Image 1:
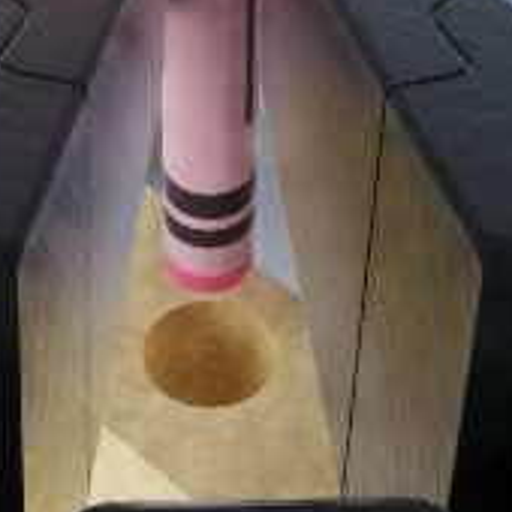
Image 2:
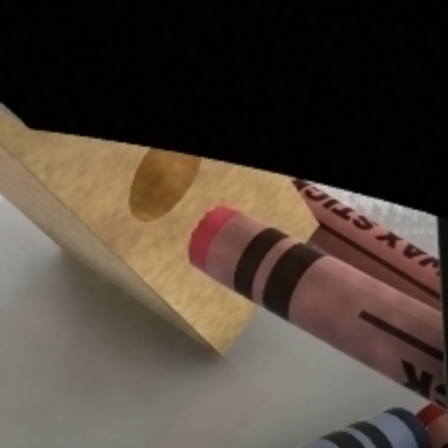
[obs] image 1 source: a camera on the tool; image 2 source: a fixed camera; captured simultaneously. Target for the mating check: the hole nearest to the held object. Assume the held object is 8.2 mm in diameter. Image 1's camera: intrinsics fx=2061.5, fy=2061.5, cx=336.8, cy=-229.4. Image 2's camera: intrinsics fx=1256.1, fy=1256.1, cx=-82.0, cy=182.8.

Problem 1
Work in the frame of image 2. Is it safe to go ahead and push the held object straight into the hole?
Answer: Not yet. Swing the held object's tail end 2.9 degrees toward the bottom of the picture, pivoting on its leading end. Move the held object 3.6 mm toward the top of the picture and 2.8 mm toward the viewer. Then slide it straight in.
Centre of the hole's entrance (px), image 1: (210, 352)
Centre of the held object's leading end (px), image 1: (208, 262)
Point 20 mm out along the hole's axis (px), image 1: (214, 197)
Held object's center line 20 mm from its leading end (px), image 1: (210, 110)
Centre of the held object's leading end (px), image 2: (208, 235)
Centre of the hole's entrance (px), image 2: (167, 173)
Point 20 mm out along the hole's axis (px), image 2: (312, 258)
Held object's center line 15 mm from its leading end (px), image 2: (321, 295)
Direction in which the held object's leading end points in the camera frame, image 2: [-0.64, -0.40, 0.65]
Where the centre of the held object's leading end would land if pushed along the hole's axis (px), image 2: (161, 206)
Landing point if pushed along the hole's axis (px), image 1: (207, 314)
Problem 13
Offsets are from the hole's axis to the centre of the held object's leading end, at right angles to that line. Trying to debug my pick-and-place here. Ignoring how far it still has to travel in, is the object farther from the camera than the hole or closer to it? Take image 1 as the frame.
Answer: Farther
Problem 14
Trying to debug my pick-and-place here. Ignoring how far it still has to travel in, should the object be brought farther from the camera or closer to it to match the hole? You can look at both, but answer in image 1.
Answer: Closer
